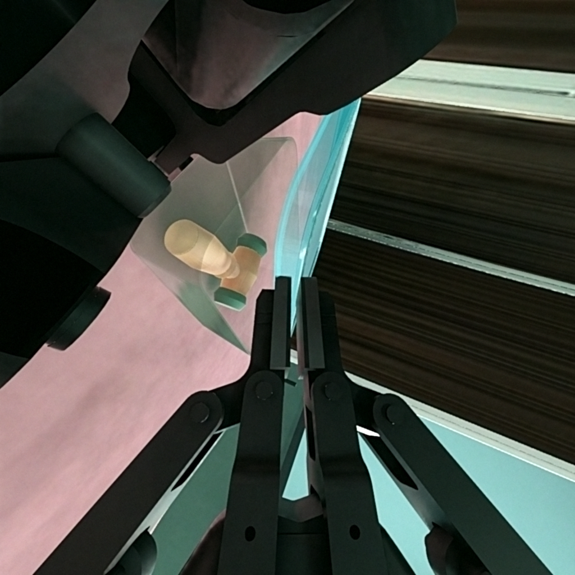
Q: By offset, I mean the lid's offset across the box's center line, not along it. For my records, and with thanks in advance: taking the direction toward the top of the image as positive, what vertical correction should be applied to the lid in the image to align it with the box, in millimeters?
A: -23.7 mm
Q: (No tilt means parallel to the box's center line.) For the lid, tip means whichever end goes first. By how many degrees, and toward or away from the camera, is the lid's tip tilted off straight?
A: 8 degrees, toward the camera.
